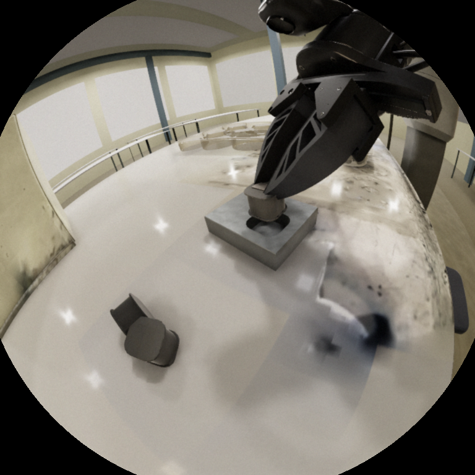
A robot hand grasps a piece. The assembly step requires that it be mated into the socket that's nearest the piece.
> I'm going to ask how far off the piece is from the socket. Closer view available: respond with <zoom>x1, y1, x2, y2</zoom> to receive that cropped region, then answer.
<zoom>220, 170, 320, 270</zoom>
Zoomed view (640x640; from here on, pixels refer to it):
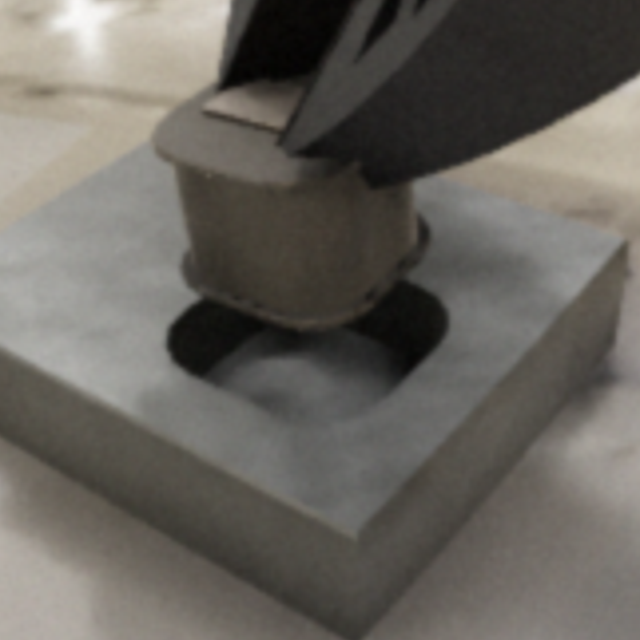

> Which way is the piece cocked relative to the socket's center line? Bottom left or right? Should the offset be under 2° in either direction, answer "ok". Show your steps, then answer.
Bottom at (306, 253)
20 mm back along its center line: (285, 112)
If it were straight, that would be at (297, 109)
The difference has a component of 12.1 px left
At about 8.77 px/mm, that's 12.1 / 8.77 = 1.4 mm
Its top leans asin(1.4 / 20) = 4° that way, so its bottom points right
Answer: right
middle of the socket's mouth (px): (308, 327)
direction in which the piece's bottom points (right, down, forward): [0.22, 0.71, 0.67]
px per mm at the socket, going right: 7.8
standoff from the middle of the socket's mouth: 10.4 mm
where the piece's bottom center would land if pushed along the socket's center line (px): (310, 320)
